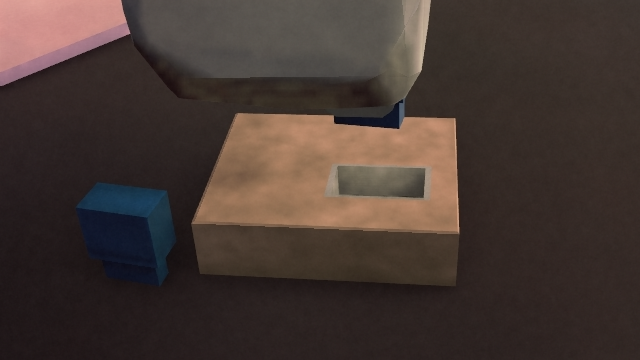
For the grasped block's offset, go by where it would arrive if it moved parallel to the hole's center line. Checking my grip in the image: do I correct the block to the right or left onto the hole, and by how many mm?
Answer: Right, 2.5 mm

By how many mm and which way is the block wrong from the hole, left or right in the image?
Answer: 2.5 mm left

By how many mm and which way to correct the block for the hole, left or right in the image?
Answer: 2.5 mm right

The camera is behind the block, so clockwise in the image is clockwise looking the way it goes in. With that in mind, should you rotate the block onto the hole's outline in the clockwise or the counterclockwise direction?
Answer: Rotate it in the counterclockwise direction.

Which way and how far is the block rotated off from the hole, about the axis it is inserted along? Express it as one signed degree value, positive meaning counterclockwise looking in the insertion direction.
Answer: -9°

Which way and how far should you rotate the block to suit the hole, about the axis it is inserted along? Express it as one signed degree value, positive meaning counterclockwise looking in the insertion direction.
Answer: +9°

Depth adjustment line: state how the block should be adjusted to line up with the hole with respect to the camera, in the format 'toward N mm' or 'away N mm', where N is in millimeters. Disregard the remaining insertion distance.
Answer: away 1.7 mm

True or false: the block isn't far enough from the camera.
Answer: True

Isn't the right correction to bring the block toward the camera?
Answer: No
